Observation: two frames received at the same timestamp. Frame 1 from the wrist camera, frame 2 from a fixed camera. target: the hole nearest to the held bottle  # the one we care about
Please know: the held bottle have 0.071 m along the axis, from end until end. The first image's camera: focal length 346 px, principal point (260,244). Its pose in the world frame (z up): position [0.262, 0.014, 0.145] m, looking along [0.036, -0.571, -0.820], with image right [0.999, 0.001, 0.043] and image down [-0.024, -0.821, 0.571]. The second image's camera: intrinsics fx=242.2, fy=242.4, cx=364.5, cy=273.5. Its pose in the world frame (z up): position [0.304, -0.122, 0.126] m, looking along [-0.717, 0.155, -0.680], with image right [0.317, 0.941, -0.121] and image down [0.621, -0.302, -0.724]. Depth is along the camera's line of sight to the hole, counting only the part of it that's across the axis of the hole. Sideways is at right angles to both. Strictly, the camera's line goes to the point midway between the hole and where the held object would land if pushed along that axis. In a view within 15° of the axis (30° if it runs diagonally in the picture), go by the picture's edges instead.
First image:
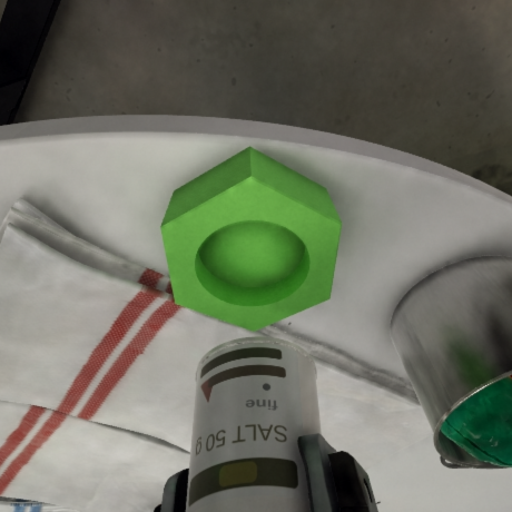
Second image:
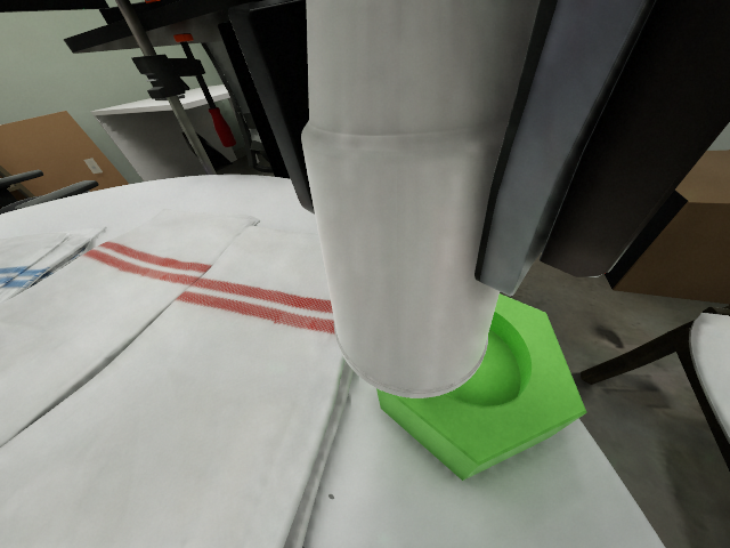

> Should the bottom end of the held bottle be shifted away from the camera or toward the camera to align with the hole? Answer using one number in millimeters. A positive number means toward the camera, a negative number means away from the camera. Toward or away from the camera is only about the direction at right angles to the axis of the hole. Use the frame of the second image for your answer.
-17.1
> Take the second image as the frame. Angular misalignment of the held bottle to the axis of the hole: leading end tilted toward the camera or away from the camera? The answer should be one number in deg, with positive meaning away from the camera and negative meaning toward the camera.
-1
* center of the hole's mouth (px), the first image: (252,267)
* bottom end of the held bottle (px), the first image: (256,373)
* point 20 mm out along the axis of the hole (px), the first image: (254,300)
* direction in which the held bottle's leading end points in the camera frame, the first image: [-0.03, -0.57, 0.82]
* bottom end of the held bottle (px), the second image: (406,319)
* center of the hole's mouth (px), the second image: (465,343)
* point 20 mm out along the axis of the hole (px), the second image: (475,314)
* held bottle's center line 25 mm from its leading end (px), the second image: (405,255)
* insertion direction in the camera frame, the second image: [0.12, 0.72, 0.68]
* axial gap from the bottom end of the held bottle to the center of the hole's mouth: 32.1 mm
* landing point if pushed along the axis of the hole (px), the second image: (406,368)
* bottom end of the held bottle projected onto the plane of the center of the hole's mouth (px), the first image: (254,312)
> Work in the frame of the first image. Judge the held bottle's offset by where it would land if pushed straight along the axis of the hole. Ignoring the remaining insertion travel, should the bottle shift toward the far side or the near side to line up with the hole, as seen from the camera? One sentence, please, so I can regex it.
It should shift toward the near side.
